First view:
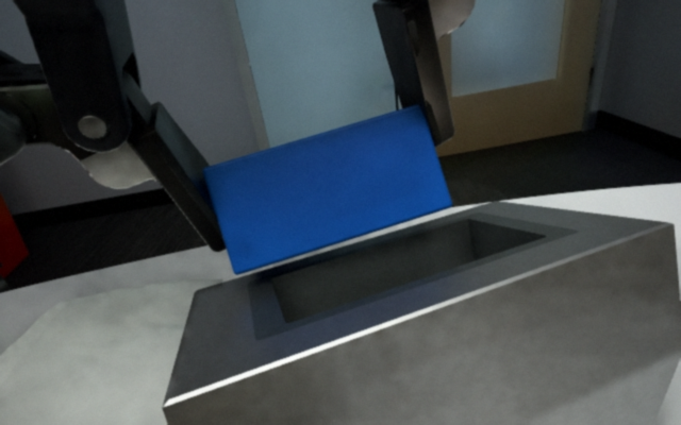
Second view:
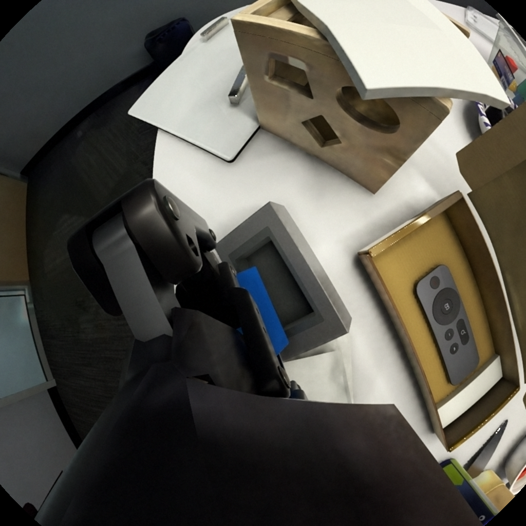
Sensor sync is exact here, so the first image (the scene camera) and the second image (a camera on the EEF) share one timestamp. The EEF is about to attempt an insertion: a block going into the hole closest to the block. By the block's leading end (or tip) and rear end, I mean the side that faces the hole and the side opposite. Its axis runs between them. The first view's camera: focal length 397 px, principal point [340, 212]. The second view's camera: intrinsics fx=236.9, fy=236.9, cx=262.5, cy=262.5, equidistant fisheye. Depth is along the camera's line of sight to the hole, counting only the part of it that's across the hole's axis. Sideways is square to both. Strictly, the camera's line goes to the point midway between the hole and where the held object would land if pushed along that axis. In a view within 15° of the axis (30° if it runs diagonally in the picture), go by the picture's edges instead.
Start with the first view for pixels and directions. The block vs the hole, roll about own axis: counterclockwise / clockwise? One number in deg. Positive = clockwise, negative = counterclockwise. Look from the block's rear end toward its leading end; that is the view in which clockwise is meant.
9.9

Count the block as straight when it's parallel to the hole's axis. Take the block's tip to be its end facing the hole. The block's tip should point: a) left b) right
a

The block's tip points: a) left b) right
b

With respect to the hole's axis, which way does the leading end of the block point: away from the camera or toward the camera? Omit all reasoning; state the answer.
toward

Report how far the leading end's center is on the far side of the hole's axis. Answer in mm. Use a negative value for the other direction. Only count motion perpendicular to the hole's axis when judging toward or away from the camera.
14.5
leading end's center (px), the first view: [342, 238]
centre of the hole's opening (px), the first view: [397, 259]
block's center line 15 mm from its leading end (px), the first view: [327, 189]
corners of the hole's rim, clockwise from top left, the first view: [269, 278], [467, 218], [548, 236], [286, 324]
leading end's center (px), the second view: [257, 309]
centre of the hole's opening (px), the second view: [273, 286]
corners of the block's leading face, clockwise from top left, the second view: [228, 277], [256, 265], [289, 342], [259, 347]
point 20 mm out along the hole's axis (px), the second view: [261, 293]
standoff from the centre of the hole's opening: 4.9 mm
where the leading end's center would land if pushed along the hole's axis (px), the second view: [260, 307]
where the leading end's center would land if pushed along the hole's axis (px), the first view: [346, 254]

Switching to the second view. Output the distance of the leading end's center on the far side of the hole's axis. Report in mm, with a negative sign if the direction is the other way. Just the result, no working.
17.8

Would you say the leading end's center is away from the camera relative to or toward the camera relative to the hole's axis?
away
